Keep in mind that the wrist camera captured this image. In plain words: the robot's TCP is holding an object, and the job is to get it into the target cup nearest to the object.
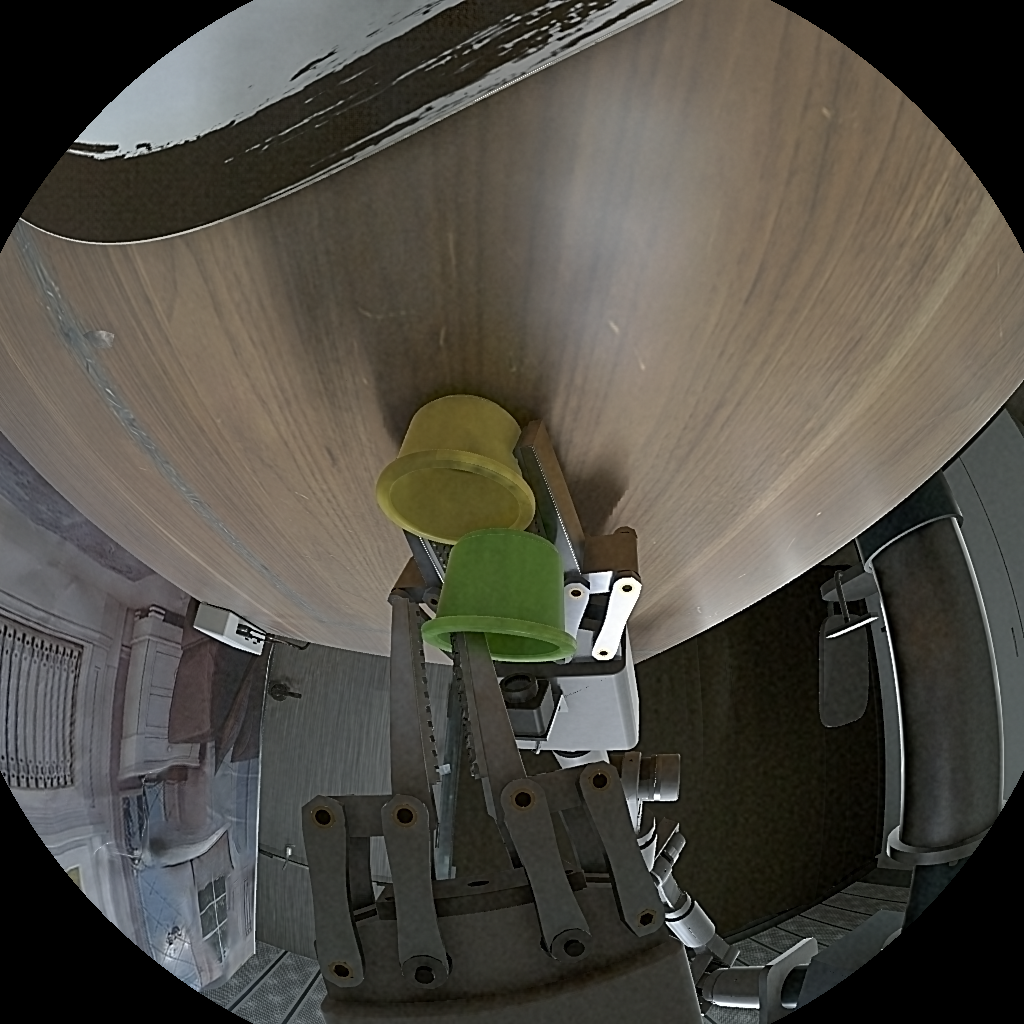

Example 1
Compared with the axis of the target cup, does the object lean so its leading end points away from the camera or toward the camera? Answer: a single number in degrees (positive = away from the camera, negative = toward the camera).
0

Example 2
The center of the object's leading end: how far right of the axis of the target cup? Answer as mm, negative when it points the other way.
20.1

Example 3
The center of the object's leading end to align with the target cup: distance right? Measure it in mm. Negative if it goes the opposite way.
-20.1

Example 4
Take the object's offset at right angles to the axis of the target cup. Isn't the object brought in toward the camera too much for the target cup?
No

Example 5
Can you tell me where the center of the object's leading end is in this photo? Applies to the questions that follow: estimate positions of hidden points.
(507, 552)

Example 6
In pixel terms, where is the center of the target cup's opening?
(453, 509)

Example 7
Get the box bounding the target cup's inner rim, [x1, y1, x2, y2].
[389, 469, 520, 540]

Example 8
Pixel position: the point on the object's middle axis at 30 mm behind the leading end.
(499, 635)

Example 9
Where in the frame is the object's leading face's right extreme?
(557, 559)

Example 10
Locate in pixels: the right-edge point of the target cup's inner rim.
(520, 517)

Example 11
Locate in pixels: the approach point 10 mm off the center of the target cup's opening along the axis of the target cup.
(449, 536)

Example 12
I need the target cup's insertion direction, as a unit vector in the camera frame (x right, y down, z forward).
[0.06, -0.85, 0.52]

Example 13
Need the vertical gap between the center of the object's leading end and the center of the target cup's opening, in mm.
8.5 mm

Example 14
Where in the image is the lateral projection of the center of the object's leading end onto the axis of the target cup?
(450, 531)

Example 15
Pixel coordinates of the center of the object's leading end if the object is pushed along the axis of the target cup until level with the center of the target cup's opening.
(508, 531)

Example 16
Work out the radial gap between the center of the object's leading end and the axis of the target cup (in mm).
22.9 mm
